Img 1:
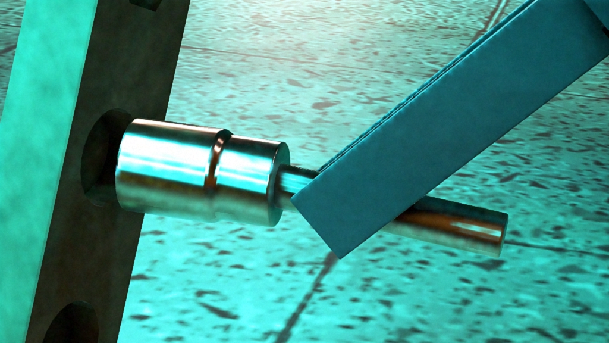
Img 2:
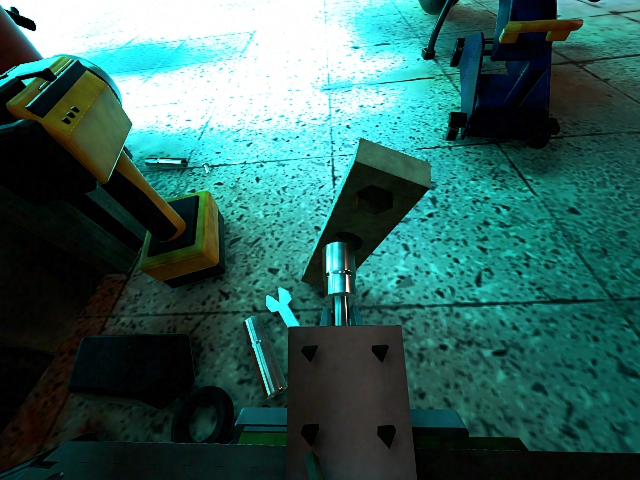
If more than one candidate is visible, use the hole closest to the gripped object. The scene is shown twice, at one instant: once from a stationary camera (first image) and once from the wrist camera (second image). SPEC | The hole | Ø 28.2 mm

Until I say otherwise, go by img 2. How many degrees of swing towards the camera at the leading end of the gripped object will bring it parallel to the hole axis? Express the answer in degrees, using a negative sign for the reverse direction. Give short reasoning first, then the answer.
If it were straight, the gripped object would be seen about 58° from end-on
It's seen about 57° from end-on
Its back end leans 58 - 57 = 1° nearer to the camera, so its leading end points further from the camera
Answer: 1
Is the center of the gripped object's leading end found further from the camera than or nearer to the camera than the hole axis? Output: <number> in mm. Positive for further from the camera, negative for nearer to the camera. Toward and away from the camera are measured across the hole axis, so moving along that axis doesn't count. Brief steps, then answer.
Img 2: leading end at [338, 250], hole at [346, 241]
Img 1: leading end at [131, 163], hole at [110, 157]
Let g be the gap along the axis, d the offset away from img 2's camera, and s the offset to the right in img 2
s ≈ -5.6 mm
In img 2 it looks 8.3 mm out along the axis: 0.83 g + 0.56 d + 0.01 s = 8.3
In img 1 it looks 0.3 mm across the axis (down is positive): 0.97 d - 0.23 s = 0.3
Solving: g = 10.8 mm, d = -1.0 mm
Answer: -1.0
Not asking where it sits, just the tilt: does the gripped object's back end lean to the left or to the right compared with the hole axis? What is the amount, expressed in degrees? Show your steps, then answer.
Leading end at [338, 250]
50 mm back along its center line: [341, 309]
If it were straight, that would be at [324, 307]
The difference has a component of 16.5 px to the right
At about 1.41 px/mm, that's 16.5 / 1.41 = 11.7 mm
Its back end leans asin(11.7 / 50) = 14° that way, so its leading end points to the left
Answer: 14 degrees right
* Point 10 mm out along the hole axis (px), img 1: [140, 164]
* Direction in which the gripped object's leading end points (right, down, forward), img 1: [-0.97, -0.14, 0.21]
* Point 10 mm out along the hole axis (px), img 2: [344, 251]
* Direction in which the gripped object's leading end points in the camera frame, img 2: [0.00, -0.82, 0.58]
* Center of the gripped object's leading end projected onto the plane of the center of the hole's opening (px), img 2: [340, 239]
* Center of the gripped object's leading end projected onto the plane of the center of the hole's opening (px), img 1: [99, 155]
